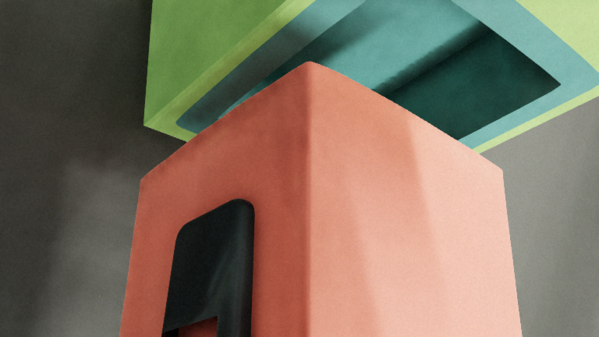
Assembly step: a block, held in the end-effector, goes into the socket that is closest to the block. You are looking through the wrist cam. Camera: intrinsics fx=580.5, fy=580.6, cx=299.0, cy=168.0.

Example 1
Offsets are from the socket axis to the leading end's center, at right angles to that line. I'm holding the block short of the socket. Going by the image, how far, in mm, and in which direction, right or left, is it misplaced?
20 mm, left
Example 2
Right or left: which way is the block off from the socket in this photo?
It's off to the left.
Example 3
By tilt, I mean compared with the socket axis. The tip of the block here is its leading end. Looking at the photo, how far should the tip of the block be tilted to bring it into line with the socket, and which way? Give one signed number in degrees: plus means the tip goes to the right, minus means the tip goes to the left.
-4°
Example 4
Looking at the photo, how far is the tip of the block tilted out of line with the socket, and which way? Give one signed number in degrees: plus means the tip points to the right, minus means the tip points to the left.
4°
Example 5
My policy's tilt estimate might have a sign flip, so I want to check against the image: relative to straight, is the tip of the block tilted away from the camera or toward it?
The tip is tilted away from the camera.
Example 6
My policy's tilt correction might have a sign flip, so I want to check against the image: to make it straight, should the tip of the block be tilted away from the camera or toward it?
The tip should be tilted toward the camera.
